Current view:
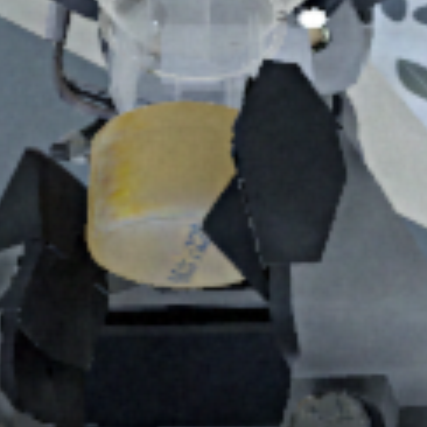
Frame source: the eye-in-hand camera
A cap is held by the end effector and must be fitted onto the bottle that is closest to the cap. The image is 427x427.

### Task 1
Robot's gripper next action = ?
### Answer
Move the cap 4 mm towards the camera. Then guide it straight on.
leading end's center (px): (187,151)
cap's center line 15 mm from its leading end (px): (185,242)
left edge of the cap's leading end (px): (91,149)
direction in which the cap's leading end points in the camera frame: [0.03, -0.83, 0.55]
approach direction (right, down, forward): [0.06, -0.82, 0.56]
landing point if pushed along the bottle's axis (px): (188,121)
